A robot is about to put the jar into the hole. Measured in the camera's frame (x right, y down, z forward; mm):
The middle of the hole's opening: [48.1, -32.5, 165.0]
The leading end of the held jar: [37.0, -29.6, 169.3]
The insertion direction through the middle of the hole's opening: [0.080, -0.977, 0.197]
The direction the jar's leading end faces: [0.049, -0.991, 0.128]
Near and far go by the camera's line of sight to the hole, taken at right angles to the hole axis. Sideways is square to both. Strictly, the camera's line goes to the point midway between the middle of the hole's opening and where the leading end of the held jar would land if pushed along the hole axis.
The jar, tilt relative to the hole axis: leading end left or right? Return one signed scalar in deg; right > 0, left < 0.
-1
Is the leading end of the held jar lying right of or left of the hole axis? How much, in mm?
left, 11.7 mm
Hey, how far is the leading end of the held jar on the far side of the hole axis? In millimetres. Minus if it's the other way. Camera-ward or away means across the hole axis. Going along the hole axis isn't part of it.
2.2
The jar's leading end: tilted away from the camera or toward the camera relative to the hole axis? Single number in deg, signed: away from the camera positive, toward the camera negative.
-4
